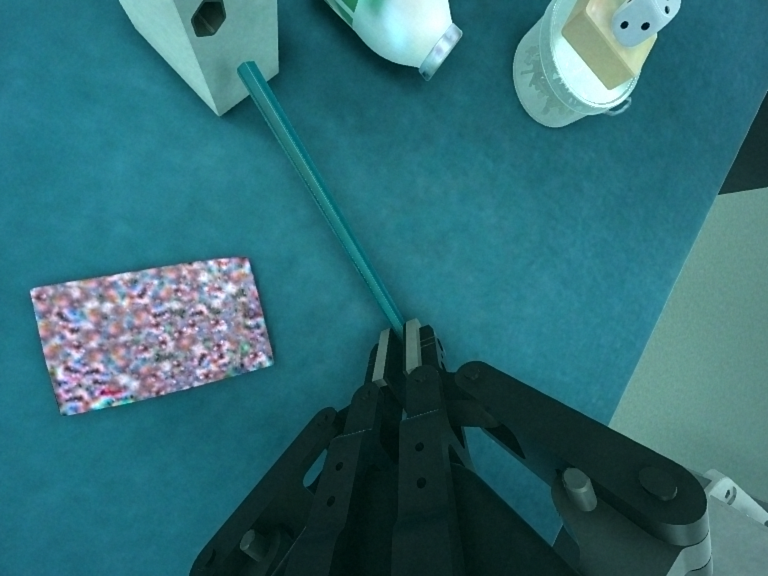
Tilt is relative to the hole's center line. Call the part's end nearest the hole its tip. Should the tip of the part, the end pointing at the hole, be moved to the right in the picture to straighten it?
No
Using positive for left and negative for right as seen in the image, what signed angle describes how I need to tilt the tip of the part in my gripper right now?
13°
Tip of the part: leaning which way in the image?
Right
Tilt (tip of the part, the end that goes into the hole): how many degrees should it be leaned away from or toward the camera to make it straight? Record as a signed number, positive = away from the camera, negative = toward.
6°
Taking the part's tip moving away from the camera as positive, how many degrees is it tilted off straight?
-6°
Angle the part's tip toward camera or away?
away
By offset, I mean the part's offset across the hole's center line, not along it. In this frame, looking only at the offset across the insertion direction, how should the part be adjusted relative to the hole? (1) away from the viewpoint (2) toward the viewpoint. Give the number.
2
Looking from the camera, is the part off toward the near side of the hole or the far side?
Far side
